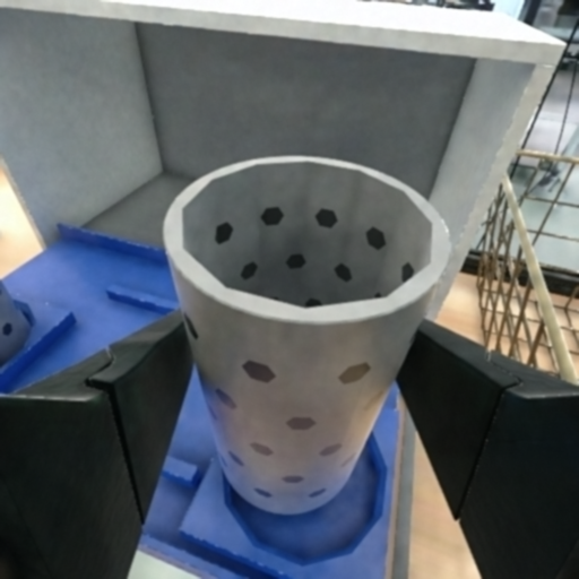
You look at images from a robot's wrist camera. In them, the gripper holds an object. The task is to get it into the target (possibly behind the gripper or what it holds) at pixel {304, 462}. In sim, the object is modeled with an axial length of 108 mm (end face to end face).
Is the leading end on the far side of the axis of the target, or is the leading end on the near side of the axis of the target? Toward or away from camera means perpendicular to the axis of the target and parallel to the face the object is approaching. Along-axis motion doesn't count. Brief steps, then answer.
Leading end at x=287, y=435, target at x=304, y=462
Gap along the axis ≈ 3.5 mm
Pushed straight in, it lands at x=287, y=439
Its miss has a component of 20.2 px to the far side
Scale that way ≈ 2.39 px/mm
Offset = 20.2 / 2.39 = 8.5 mm
=> Far side
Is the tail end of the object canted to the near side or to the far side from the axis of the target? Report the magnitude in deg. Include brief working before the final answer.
Leading end at x=287, y=435
50 mm back along its center line: x=293, y=369
If it were straight, that would be at x=295, y=363
The difference has a component of 6.3 px to the near side
At about 2.53 px/mm, that's 6.3 / 2.53 = 2.5 mm
Its tail end leans asin(2.5 / 50) = 3° that way, so its leading end points to the far side
=> 3° to the near side
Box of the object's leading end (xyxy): [218, 375, 356, 514]
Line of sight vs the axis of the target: 23°
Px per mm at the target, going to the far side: 2.5
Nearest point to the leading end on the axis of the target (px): x=305, y=459
